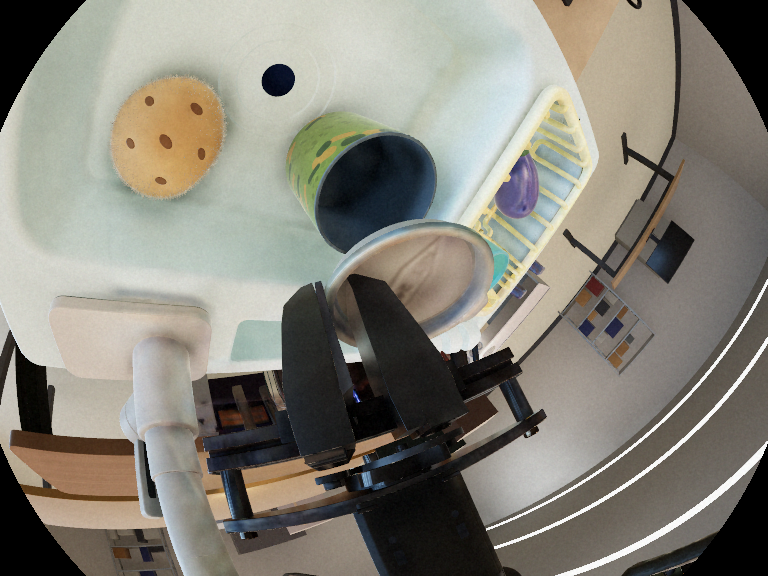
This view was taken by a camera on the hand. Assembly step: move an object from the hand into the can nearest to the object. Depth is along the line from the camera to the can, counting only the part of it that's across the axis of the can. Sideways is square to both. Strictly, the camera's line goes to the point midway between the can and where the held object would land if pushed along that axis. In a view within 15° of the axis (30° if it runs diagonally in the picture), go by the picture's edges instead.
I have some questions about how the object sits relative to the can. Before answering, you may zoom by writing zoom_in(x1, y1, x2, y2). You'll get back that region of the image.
zoom_in(240, 110, 560, 430)
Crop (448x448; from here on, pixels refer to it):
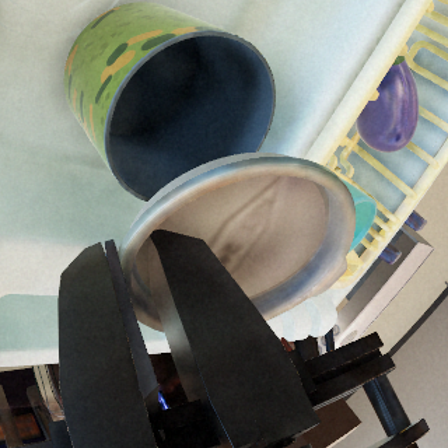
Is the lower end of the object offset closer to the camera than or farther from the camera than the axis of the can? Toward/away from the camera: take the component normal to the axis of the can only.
farther
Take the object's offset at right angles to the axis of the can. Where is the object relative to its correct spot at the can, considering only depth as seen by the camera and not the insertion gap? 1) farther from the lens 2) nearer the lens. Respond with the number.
1
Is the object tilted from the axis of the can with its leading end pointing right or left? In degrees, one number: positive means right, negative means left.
+12
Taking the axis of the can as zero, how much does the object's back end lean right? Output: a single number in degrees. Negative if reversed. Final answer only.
-12
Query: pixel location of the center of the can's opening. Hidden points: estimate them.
[198, 125]
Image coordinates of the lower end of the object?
[234, 242]
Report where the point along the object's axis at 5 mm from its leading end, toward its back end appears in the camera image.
[240, 256]
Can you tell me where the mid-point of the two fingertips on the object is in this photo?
[133, 266]
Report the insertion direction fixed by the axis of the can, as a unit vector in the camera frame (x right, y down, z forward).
[-0.49, -0.64, 0.60]
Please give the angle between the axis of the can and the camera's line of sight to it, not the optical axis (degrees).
40
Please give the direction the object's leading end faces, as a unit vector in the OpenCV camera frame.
[-0.27, -0.72, 0.63]
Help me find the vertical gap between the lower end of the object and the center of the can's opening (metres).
0.040
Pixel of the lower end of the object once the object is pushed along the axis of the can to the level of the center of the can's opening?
[169, 168]
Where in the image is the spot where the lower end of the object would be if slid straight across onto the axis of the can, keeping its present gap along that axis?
[273, 192]
